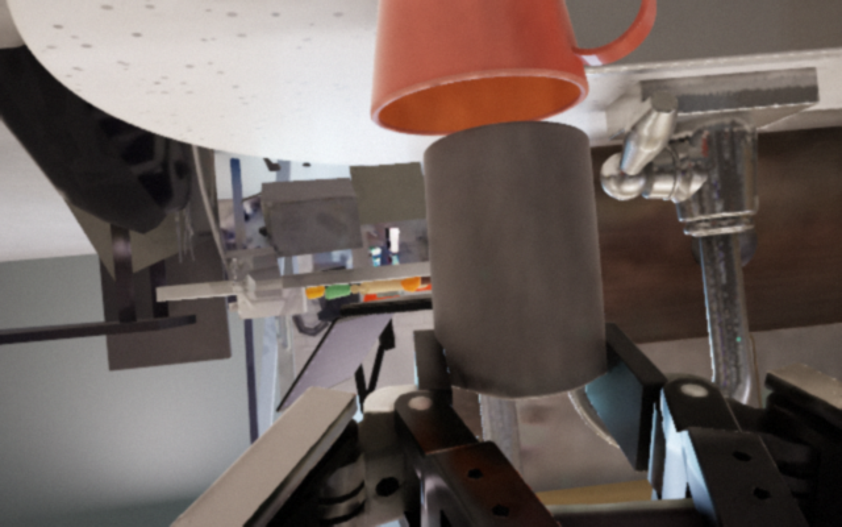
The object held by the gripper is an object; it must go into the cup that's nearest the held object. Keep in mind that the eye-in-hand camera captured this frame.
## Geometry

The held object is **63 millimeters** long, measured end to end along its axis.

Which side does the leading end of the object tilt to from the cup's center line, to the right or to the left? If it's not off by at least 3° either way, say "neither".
neither
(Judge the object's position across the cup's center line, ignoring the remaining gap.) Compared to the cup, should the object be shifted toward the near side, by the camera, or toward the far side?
Toward the far side, 3 mm.
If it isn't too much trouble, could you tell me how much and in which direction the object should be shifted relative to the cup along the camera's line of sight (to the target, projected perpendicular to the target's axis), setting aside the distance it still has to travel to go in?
3 mm away from the camera
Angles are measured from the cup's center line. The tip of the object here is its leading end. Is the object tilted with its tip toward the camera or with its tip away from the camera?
It's tilted 6° with its tip away from the camera.
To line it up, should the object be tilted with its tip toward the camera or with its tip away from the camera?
Tilt it 6° with its tip toward the camera.
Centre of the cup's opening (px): (478, 109)
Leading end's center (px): (504, 148)
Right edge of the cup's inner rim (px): (580, 96)
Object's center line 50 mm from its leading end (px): (519, 340)
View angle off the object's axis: 73°
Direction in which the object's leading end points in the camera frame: [-0.06, -0.99, 0.13]
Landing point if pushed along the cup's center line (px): (500, 103)
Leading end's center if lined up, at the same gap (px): (482, 153)
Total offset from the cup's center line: 7 mm
